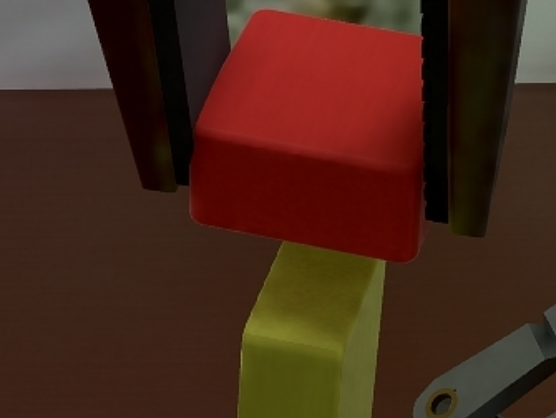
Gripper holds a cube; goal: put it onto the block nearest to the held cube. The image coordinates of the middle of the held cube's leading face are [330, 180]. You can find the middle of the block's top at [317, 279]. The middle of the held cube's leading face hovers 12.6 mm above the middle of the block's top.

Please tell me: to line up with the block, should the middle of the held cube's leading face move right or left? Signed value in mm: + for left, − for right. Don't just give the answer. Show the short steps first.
Bottom at [330, 180], block at [317, 279]
Gap along the axis ≈ 12.6 mm
Pushed straight on, it lands at [324, 260]
Its miss has a component of 5.8 px right
Scale that way ≈ 7.66 px/mm
Offset = 5.8 / 7.66 = 0.8 mm
Final answer: 0.8
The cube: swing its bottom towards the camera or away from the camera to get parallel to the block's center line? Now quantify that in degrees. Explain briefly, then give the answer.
Bottom at [330, 180]
10 mm back along its center line: [332, 117]
If it were straight, that would be at [334, 114]
The difference has a component of 2.7 px towards the camera
At about 4.11 px/mm, that's 2.7 / 4.11 = 0.7 mm
Its top leans asin(0.7 / 10) = 4° that way, so its bottom points away from the camera
Final answer: towards, 4°
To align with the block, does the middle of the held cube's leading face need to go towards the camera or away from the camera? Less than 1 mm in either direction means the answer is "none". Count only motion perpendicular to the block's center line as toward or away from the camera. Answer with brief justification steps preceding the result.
Bottom at [330, 180], block at [317, 279]
Gap along the axis ≈ 12.6 mm
Pushed straight on, it lands at [324, 260]
Its miss has a component of 18.6 px away from the camera
Scale that way ≈ 4.35 px/mm
Offset = 18.6 / 4.35 = 4.3 mm
Final answer: towards
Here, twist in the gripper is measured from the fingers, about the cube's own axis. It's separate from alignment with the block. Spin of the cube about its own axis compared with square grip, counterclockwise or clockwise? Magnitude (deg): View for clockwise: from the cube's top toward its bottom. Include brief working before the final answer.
Across its bottom, its midline runs from [220, 159] to [442, 201]
Square in the fingers, that would run from [217, 164] to [444, 196]
So it's rolled about 4° clockwise
Final answer: clockwise, 4°
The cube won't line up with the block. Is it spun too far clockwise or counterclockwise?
It's spun 2° too far clockwise.
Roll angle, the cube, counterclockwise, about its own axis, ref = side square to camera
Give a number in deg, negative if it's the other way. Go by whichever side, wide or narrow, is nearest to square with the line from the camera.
-14
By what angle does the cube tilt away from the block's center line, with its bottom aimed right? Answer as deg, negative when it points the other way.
1
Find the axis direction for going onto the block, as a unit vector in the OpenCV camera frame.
[-0.04, 0.84, 0.54]
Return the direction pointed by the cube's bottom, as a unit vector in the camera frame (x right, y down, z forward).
[-0.01, 0.80, 0.59]
